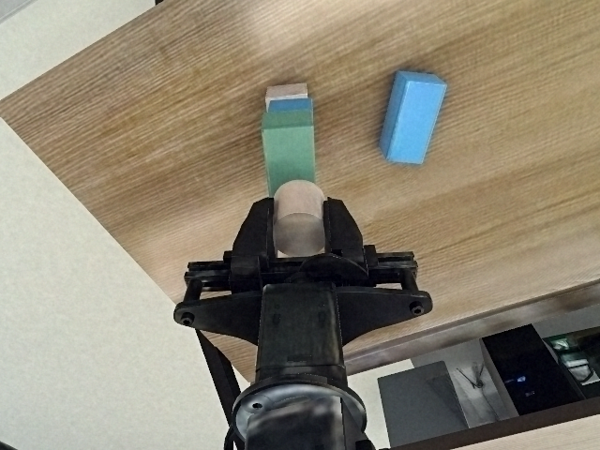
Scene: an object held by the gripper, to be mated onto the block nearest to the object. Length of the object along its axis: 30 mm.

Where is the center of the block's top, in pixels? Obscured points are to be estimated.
(291, 175)

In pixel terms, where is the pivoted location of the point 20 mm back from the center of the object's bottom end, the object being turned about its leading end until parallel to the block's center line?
(299, 222)

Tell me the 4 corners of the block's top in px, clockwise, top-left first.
(260, 128), (313, 125), (317, 216), (271, 219)

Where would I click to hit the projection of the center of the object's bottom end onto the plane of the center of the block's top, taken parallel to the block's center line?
(298, 178)

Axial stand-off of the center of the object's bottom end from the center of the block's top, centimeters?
2.8 cm

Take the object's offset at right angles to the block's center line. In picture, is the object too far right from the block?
Yes

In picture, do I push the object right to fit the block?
No

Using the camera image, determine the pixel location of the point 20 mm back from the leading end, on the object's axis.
(299, 223)

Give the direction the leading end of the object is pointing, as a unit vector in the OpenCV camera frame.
[-0.01, -0.61, 0.79]

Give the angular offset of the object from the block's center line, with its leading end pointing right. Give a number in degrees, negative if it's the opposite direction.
0

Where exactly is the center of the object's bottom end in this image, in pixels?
(299, 201)

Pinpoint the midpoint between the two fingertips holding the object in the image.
(299, 216)

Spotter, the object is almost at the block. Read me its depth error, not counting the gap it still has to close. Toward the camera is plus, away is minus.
-1 mm

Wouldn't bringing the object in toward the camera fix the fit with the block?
Yes

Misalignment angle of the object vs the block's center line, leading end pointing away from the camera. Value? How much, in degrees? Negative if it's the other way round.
-3
